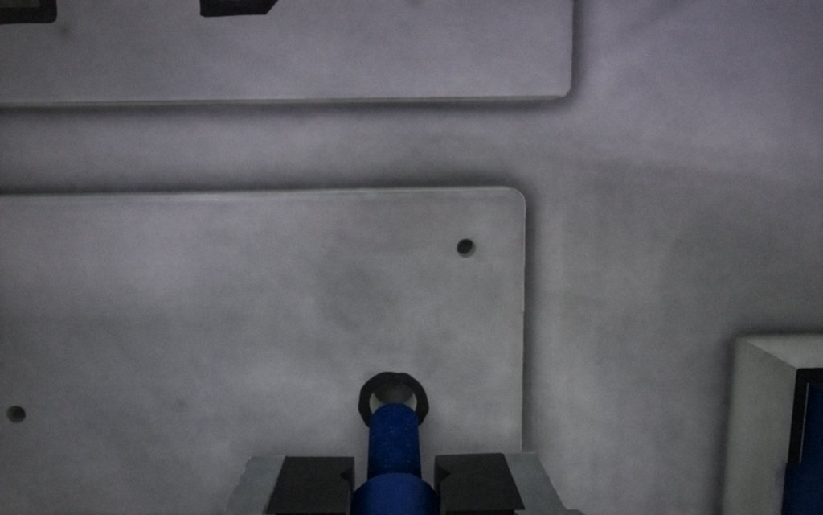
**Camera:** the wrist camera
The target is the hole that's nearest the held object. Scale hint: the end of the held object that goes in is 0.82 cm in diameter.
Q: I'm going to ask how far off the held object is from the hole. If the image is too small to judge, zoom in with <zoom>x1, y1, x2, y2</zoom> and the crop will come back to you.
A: <zoom>280, 275, 520, 515</zoom>
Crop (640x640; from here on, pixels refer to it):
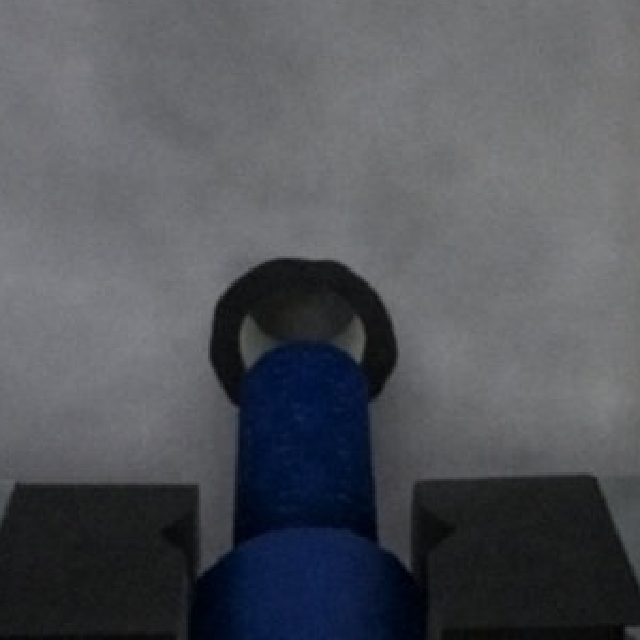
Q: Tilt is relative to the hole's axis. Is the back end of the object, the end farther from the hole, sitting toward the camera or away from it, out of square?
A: Away from it
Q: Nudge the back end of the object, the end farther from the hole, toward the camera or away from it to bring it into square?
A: Toward the camera
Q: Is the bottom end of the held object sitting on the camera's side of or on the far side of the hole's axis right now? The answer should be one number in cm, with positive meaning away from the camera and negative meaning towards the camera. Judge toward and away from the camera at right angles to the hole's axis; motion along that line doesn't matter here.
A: -0.05
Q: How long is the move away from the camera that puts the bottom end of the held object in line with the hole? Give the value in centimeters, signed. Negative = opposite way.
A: 0.05
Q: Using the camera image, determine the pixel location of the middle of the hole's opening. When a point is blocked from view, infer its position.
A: (302, 344)
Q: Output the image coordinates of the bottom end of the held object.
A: (303, 389)
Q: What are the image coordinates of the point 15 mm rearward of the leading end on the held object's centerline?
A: (305, 554)
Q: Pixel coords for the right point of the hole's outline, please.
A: (365, 345)
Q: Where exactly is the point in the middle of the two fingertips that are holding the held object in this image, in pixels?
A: (305, 586)
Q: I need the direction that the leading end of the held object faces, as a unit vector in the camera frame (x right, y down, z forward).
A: [-0.04, -0.36, 0.93]
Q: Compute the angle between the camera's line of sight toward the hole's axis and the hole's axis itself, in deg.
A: 23
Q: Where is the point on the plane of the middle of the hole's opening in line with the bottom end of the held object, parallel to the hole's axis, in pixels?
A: (304, 338)
